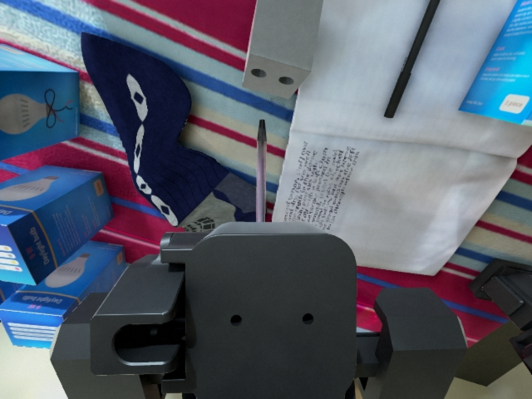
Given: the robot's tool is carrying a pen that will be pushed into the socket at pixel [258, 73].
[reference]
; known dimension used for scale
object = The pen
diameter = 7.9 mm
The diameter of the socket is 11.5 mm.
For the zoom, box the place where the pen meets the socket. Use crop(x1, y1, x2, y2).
crop(190, 40, 330, 180)
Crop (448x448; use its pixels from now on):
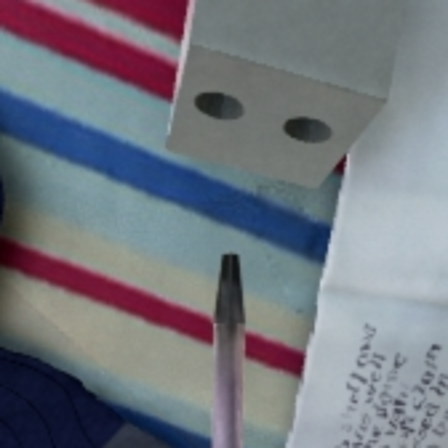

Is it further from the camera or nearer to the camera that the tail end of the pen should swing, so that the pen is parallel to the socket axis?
Nearer

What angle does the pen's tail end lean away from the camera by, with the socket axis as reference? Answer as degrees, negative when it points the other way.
+9

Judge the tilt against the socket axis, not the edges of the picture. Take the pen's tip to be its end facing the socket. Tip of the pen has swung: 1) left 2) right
1

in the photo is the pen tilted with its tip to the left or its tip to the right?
left

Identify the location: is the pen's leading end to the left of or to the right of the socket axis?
Right

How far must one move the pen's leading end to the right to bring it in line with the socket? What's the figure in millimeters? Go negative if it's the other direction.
-7.9

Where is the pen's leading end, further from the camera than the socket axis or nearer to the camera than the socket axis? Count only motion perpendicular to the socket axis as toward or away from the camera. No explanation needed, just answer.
Further
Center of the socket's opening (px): (219, 106)
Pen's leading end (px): (230, 250)
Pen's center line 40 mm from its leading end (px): (227, 419)
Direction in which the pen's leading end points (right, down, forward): [0.02, -0.98, -0.20]
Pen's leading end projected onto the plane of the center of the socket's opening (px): (250, 126)
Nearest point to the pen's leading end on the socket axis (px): (198, 235)
